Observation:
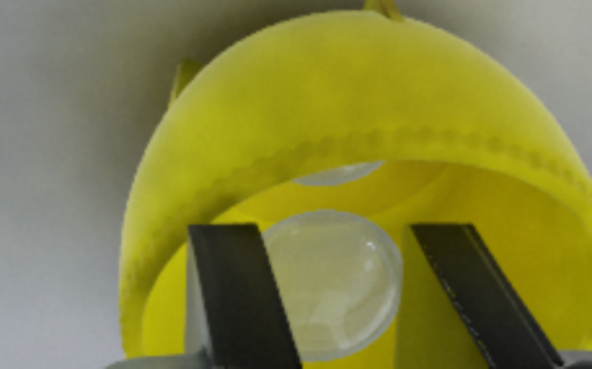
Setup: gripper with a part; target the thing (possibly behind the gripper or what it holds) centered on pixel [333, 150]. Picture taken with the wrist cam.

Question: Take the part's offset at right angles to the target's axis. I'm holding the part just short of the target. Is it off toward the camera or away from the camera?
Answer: It's off toward the camera.
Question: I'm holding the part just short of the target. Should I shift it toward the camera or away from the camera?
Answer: I should shift it away from the camera.
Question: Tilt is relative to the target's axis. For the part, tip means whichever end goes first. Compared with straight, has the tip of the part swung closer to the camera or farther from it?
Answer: farther
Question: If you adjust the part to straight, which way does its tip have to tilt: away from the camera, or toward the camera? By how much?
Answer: Toward the camera, 8 degrees
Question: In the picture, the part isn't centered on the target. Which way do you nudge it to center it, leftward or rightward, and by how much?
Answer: Rightward, 5.0 mm
